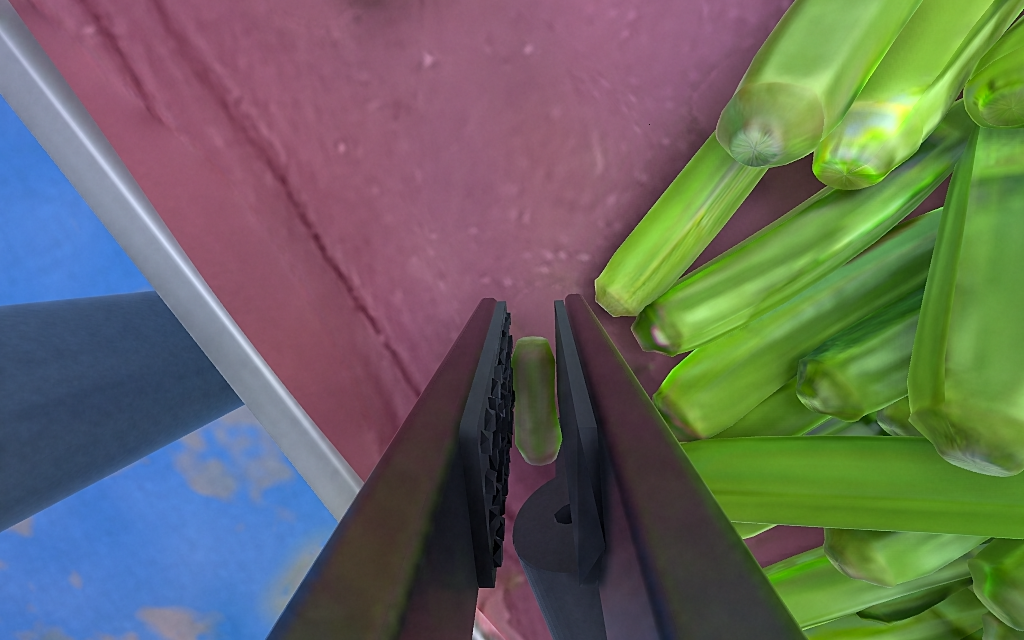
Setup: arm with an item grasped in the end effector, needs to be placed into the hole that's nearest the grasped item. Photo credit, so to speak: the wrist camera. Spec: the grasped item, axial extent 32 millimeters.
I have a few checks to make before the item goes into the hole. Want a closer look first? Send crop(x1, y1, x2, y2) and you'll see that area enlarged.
crop(430, 310, 680, 560)
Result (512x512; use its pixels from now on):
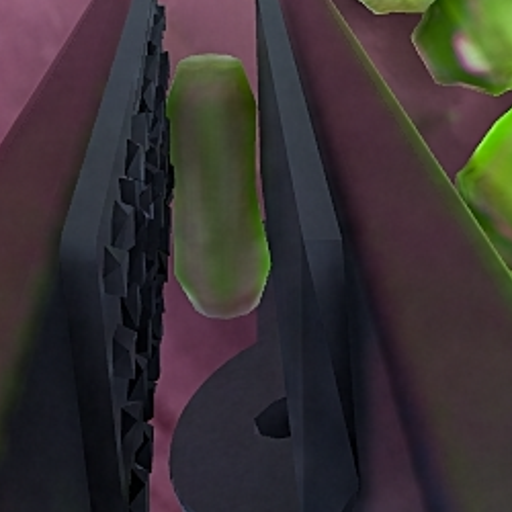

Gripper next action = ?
Tilt the item's rear end 12° left and 11° away from the camera, pivoting on its leading end. Shift the item 0.0045 m right and 0.0054 m toward the camera. Then slide it straight in.

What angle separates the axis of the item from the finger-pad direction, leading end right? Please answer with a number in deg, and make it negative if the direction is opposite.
4

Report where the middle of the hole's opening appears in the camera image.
[309, 409]

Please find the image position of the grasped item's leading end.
[226, 302]

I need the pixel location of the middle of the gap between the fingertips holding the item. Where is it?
[211, 78]

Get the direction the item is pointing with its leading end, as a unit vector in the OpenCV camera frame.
[0.13, 0.94, 0.31]

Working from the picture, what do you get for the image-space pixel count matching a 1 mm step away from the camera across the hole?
5.6

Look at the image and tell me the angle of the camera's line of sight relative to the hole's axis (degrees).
54°

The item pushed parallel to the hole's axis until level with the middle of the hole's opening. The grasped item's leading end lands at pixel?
[264, 397]

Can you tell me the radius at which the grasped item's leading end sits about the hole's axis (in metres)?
0.0071 m
